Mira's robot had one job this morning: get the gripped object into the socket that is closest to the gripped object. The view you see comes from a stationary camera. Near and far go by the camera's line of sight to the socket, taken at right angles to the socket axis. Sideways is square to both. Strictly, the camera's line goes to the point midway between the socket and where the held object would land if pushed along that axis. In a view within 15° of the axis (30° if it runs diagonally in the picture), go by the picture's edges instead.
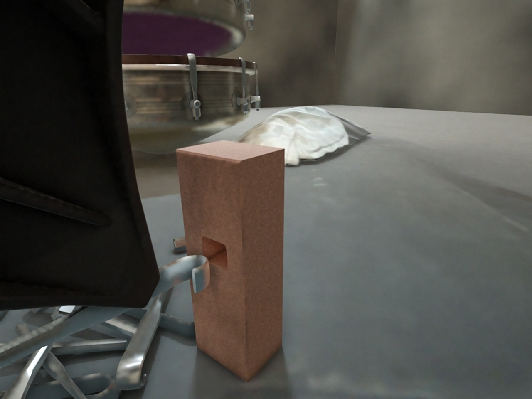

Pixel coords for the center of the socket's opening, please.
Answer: [214, 253]
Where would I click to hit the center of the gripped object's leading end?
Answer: [206, 267]
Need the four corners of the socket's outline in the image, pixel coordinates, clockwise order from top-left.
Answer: [201, 235], [226, 245], [228, 272], [203, 260]
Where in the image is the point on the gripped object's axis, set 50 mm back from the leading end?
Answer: [69, 334]
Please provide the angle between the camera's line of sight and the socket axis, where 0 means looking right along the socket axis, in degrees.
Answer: 54.6°
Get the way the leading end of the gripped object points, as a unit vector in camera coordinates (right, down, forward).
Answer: [0.66, -0.23, 0.72]
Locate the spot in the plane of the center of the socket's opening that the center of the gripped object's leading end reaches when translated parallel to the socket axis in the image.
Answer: [216, 261]
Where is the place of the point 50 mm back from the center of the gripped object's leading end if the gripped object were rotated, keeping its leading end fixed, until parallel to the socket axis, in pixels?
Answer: [75, 344]
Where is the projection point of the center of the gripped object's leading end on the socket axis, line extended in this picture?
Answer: [204, 259]
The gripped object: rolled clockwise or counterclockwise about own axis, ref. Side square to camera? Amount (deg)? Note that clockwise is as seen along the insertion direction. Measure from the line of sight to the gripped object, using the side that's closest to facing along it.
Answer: Clockwise, 35.5°
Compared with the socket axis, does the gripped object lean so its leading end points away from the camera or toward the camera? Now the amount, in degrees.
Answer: Toward, 1.8°
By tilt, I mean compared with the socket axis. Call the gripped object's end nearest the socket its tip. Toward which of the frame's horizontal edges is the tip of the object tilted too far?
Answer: Toward the bottom edge
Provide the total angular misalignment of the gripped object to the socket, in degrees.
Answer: 4.2°
